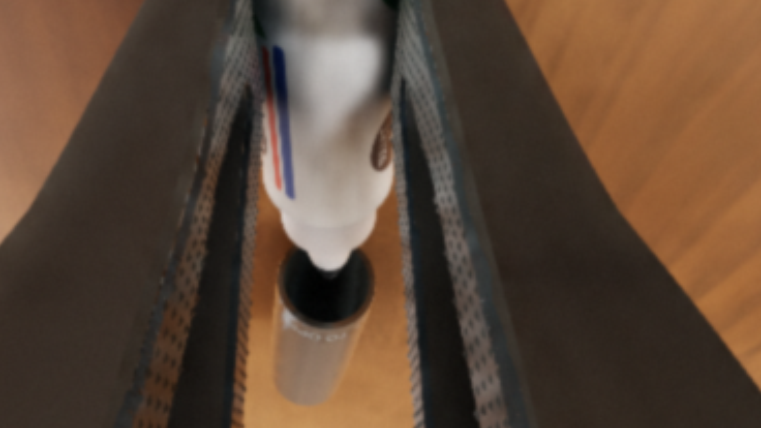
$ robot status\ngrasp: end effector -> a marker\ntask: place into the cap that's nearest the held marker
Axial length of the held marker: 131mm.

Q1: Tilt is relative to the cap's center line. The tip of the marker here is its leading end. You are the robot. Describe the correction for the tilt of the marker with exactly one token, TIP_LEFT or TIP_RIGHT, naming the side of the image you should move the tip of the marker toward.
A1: TIP_LEFT
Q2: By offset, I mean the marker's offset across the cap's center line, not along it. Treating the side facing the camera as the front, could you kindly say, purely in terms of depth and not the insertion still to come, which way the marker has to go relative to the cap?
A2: Toward the back
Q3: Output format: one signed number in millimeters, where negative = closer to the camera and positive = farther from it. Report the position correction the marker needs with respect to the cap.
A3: 1.6
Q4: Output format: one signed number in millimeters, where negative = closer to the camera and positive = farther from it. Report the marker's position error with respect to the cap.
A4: -1.6
